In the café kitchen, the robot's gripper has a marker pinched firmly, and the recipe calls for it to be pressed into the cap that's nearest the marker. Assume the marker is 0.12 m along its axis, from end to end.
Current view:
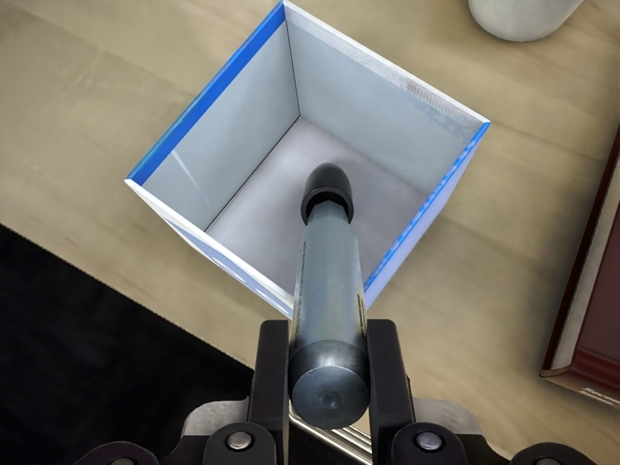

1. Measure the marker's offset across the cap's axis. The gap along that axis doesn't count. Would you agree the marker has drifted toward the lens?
No
